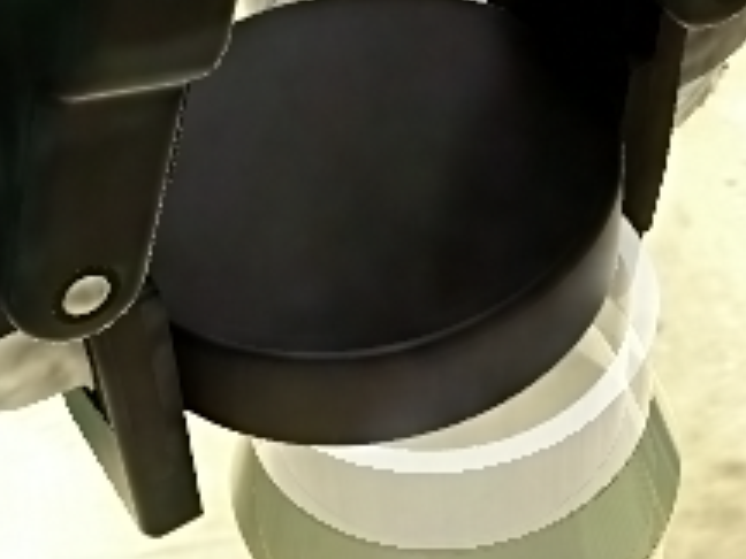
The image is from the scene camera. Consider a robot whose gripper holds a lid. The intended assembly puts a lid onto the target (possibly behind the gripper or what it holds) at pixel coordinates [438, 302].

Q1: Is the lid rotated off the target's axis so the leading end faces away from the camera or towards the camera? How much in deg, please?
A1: 0°
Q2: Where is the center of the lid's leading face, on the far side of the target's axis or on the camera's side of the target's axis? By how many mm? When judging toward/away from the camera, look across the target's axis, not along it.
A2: 8.1 mm to the far side
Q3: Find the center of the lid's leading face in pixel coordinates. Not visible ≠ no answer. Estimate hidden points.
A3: x=357, y=247
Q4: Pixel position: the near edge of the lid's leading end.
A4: x=373, y=446
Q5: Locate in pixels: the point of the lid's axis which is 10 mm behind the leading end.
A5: x=346, y=168
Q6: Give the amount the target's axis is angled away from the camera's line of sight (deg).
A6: 43
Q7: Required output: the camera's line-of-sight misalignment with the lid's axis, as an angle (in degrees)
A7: 46
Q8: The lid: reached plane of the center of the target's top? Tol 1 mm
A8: yes
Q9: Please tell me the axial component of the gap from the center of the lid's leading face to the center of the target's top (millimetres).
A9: 0.4
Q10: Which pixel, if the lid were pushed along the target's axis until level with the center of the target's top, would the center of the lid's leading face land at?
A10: x=357, y=250
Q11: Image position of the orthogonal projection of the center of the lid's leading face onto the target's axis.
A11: x=438, y=299
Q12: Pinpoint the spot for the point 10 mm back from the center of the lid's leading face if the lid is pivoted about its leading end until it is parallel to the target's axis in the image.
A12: x=346, y=168
